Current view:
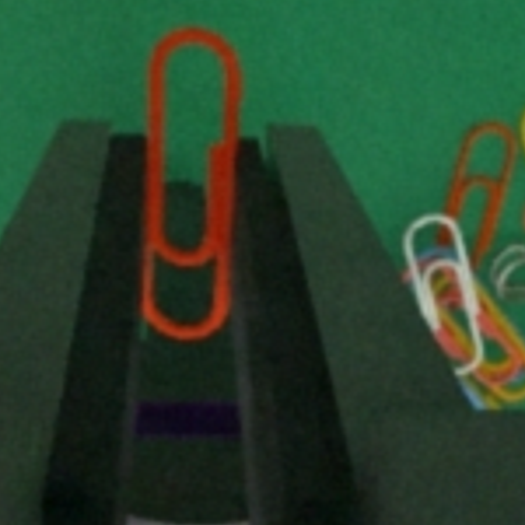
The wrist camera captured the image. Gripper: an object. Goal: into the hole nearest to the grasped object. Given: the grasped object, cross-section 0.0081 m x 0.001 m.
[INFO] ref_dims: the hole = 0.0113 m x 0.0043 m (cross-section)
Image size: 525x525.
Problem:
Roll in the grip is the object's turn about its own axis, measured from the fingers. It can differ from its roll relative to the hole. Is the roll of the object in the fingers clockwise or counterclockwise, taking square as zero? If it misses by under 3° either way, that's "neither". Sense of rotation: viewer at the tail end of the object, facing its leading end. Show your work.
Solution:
Across its leading end, its midline runs from (148,332) to (214,343)
Square in the fingers, that would run from (147,337) to (215,338)
So it's rolled about 14° clockwise
Answer: clockwise

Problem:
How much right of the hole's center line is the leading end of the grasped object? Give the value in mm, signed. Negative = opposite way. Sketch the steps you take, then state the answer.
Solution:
Leading end at (181,338), hole at (195,419)
Gap along the axis ≈ 8.7 mm
Pushed straight in, it lands at (178,417)
Its miss has a component of 17.4 px left
Scale that way ≈ 11.03 px/mm
Offset = 17.4 / 11.03 = 1.6 mm
Answer: -1.6

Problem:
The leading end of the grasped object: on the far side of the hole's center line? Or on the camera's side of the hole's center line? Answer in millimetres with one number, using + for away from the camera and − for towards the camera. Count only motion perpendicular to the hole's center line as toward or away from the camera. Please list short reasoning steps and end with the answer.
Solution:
Leading end at (181,338), hole at (195,419)
Gap along the axis ≈ 8.7 mm
Pushed straight in, it lands at (178,417)
Its miss has a component of 1.1 px away from the camera
Scale that way ≈ 6.59 px/mm
Offset = 1.1 / 6.59 = 0.2 mm
Answer: 0.2

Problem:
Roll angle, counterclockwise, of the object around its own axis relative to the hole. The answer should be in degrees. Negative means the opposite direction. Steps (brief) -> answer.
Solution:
Across its leading end, its midline runs from (148,332) to (214,343)
Matched to the hole, that would run from (147,337) to (215,338)
So it's rolled about 16° clockwise
Answer: -16
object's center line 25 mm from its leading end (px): (189,60)
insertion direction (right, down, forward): [-0.01, 0.95, 0.31]
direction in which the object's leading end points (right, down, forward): [0.00, 0.95, 0.31]
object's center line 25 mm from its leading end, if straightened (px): (190,60)
